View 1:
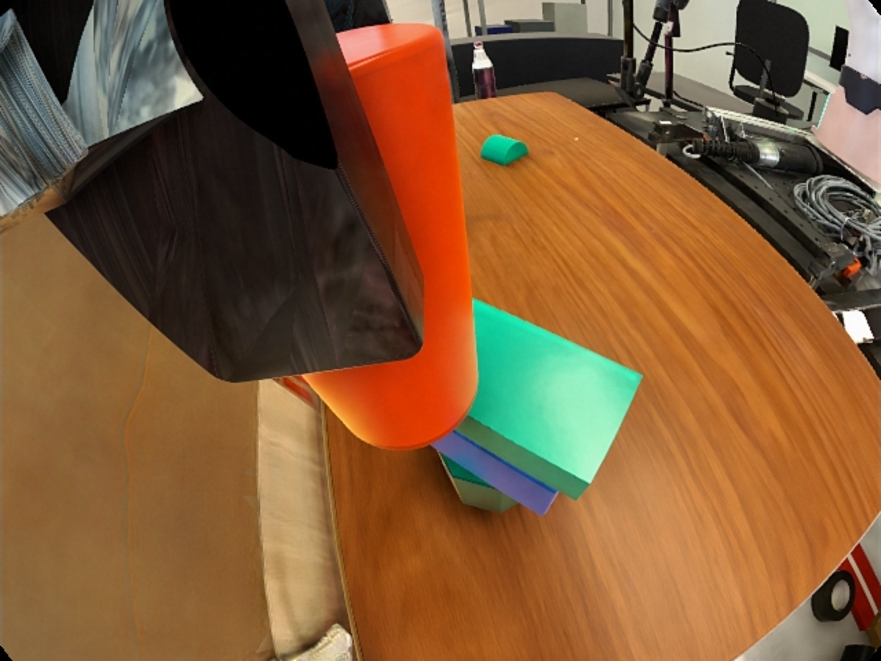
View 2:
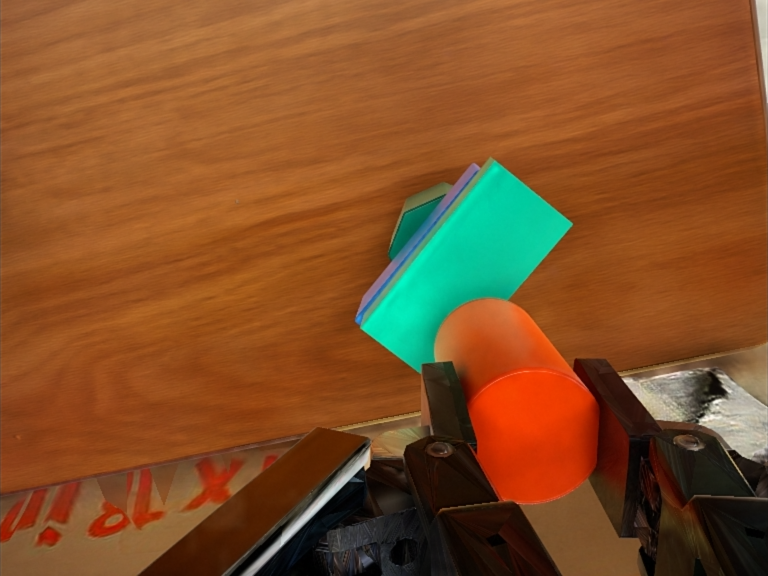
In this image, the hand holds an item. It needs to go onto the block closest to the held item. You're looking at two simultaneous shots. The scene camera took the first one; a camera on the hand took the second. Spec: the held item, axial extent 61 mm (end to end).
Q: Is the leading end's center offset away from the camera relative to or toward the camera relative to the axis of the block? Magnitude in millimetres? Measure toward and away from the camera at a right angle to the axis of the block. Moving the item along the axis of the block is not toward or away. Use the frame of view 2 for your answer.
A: Away, 20.0 mm
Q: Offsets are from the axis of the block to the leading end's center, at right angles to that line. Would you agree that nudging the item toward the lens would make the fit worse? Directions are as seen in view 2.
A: No
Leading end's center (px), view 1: x=405, y=381
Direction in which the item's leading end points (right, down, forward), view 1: [0.12, 0.58, 0.80]
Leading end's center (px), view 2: x=486, y=348
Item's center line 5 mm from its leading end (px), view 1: x=399, y=369
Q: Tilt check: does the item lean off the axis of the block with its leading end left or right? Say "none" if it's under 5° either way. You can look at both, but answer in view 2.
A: none
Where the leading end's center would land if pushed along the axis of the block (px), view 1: x=411, y=395
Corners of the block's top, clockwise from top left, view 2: x=494, y=159, x=574, y=223, x=435, y=385, x=358, y=327
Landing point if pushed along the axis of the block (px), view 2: x=485, y=341
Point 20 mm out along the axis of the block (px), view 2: x=468, y=294
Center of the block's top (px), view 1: x=496, y=362
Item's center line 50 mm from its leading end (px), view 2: x=520, y=418
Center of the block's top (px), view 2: x=463, y=277
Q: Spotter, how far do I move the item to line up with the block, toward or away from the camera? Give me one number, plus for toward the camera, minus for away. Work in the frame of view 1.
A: -3.8 mm
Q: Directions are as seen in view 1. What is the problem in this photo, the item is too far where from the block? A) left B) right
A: A
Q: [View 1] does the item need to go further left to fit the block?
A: no
